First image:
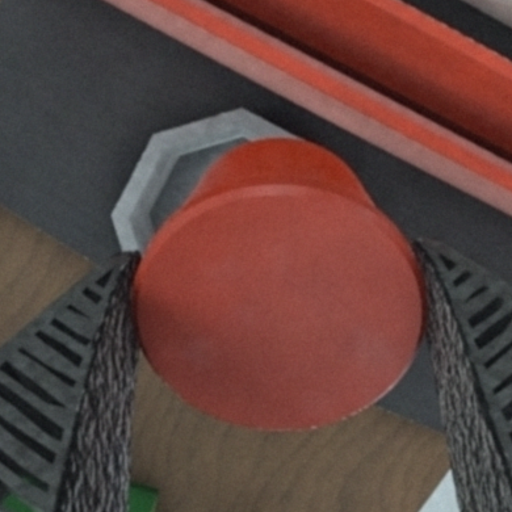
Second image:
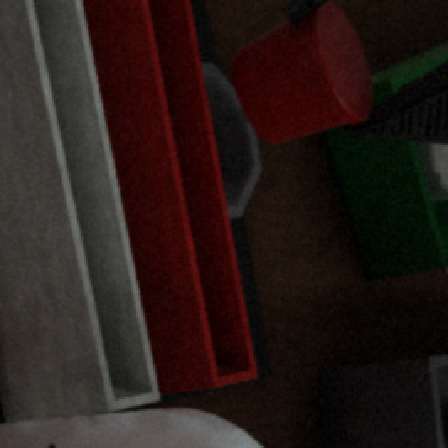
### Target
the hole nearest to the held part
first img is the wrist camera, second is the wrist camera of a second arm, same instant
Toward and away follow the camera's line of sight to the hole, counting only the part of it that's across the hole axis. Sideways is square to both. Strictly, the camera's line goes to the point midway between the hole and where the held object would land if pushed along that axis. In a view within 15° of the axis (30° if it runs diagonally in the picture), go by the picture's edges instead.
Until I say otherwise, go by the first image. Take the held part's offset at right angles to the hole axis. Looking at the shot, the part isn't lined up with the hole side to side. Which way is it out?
Right
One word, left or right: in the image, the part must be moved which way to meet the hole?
left
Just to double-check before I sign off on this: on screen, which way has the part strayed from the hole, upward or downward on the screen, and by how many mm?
Upward, 5.8 mm
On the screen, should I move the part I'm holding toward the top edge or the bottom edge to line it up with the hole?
bottom
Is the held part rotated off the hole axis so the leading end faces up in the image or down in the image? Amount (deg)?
Up, 18°
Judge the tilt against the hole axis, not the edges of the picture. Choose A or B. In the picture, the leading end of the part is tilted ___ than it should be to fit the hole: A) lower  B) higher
B
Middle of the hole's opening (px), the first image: x=230, y=229
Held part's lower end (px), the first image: x=279, y=222
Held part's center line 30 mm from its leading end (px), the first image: x=279, y=310
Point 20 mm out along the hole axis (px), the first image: x=222, y=240
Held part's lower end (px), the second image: x=258, y=97
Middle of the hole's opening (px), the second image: x=206, y=142
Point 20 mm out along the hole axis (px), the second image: x=246, y=131
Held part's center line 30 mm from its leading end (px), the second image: x=335, y=63
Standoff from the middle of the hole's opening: 37.7 mm
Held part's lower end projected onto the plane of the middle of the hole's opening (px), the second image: x=181, y=120
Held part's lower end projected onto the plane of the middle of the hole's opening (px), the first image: x=280, y=205
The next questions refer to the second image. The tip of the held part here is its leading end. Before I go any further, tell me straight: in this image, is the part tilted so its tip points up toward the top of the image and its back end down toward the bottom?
No
